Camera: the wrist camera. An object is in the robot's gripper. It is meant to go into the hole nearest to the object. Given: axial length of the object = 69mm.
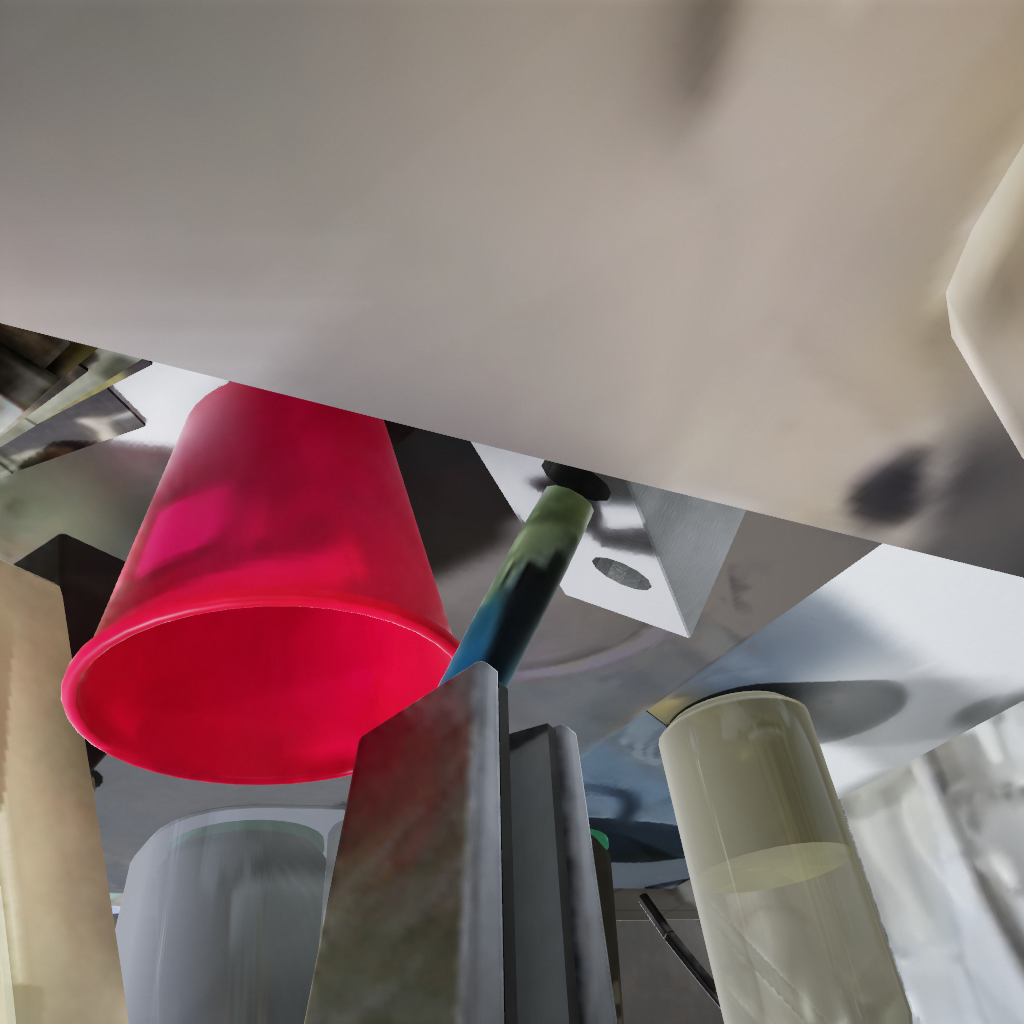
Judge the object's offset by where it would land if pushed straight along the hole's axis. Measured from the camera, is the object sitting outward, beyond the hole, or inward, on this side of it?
Outward

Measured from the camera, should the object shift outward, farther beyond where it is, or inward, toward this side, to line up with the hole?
Inward

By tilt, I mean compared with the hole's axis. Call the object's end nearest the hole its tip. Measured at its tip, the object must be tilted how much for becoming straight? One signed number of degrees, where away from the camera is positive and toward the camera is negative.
-4°

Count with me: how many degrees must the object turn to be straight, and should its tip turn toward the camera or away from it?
4 degrees, toward the camera.
